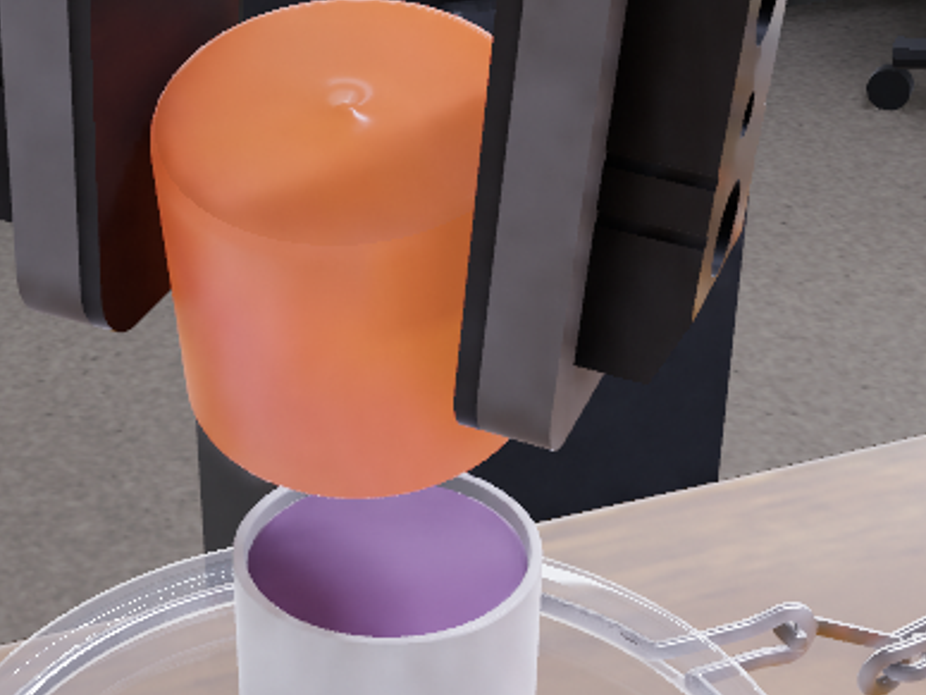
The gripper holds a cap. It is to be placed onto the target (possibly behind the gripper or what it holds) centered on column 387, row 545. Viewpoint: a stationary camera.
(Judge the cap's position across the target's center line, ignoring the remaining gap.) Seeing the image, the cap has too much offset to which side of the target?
The left
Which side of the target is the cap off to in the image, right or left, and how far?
Left, 1.8 mm
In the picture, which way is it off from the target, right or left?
left
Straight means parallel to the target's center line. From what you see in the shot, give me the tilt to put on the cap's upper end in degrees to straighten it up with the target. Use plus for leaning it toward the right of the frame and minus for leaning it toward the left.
2°
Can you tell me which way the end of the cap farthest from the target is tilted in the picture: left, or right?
Left
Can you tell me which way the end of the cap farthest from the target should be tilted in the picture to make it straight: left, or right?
Right
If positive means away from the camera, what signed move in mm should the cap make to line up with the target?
-1.0 mm
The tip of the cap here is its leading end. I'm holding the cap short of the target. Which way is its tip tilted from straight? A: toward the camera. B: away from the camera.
B
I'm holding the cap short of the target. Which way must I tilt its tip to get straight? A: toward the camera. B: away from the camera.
A
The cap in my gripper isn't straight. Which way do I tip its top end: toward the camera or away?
Away from the camera.
